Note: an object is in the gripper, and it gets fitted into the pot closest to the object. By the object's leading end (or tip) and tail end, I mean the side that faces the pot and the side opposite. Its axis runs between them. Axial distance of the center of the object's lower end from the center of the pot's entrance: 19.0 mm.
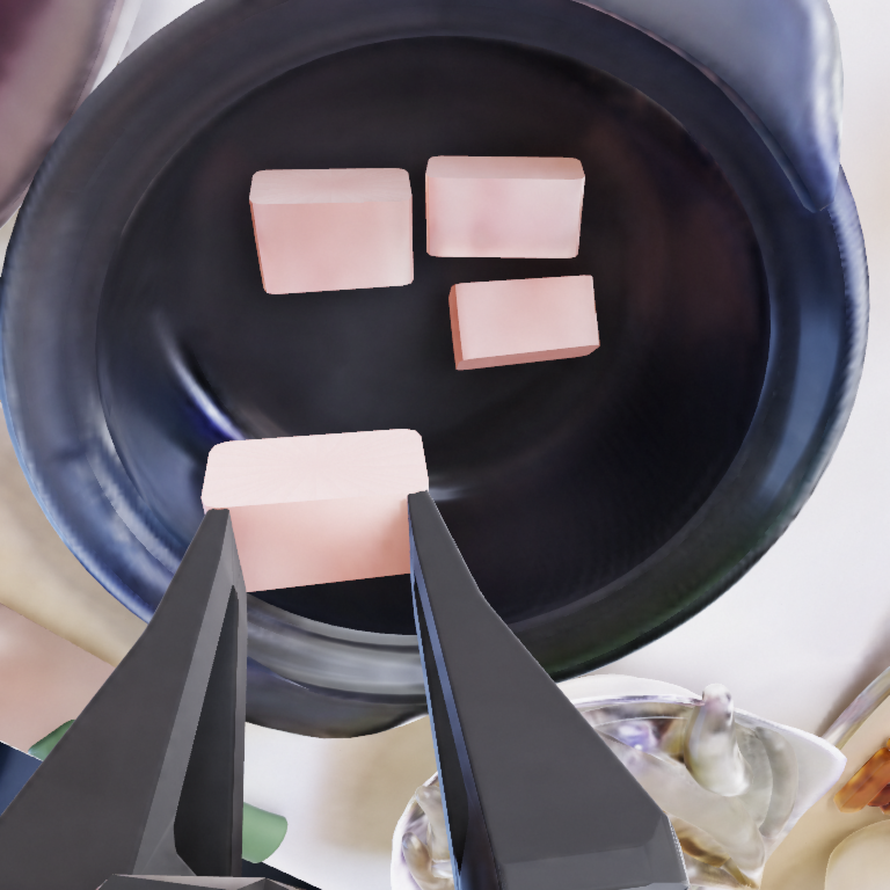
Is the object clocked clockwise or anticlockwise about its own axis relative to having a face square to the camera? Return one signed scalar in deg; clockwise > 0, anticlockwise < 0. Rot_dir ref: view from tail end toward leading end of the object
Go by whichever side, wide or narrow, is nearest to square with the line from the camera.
-6
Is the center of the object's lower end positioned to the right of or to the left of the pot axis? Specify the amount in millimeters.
left, 25.3 mm
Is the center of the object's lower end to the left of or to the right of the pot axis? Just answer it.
left
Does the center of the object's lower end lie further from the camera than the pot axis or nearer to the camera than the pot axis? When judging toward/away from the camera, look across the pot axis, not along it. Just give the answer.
nearer
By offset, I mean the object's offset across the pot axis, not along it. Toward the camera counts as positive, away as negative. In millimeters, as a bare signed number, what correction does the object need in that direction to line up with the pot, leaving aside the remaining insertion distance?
-3.5
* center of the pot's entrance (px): (441, 426)
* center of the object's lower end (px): (322, 477)
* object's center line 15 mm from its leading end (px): (322, 528)
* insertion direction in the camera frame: [-0.11, -0.58, 0.81]
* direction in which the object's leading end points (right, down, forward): [-0.12, -0.59, 0.80]
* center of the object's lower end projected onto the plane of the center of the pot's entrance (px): (323, 422)
